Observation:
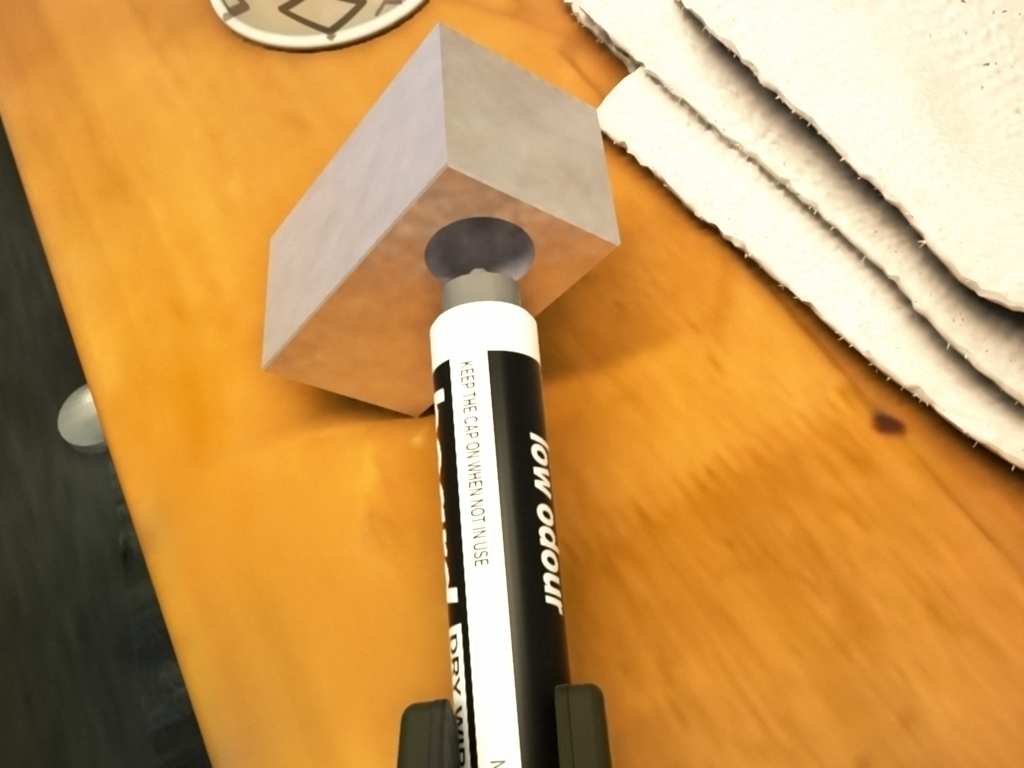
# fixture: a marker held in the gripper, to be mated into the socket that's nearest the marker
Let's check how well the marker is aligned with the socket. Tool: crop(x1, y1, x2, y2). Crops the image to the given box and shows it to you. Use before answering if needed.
crop(250, 110, 730, 590)
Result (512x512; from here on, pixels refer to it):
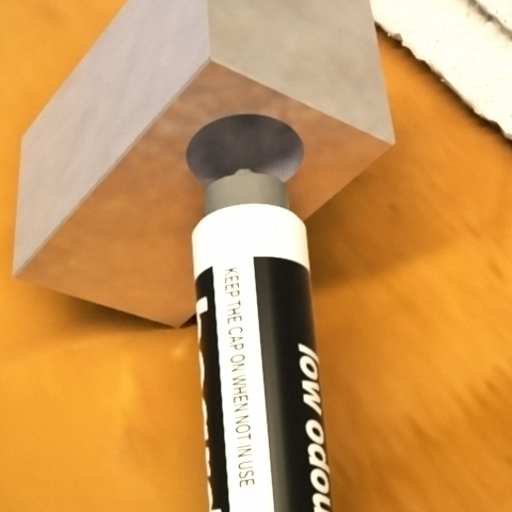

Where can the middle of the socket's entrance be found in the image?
(245, 155)

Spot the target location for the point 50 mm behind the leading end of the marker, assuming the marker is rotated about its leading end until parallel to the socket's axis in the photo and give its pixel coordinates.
(265, 452)

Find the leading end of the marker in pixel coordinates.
(243, 170)

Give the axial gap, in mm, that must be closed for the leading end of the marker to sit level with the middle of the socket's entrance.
0.4 mm

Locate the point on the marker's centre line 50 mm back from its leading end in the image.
(268, 473)

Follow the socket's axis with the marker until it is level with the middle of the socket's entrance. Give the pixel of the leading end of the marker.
(243, 168)

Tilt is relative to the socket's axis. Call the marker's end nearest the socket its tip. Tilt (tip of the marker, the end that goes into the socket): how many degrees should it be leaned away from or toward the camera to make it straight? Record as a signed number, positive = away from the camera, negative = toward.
11°

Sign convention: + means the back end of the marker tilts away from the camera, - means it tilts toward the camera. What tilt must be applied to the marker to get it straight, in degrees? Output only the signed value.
-11

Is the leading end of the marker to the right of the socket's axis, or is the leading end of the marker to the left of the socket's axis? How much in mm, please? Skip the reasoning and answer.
Left, 0.4 mm

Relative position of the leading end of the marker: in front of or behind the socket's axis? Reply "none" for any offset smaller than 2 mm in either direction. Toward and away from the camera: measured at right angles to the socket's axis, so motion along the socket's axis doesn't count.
Behind

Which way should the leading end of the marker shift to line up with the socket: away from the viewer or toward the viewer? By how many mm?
Toward, 3.1 mm

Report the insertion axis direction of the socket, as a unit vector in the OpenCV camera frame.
[-0.08, -0.84, 0.54]
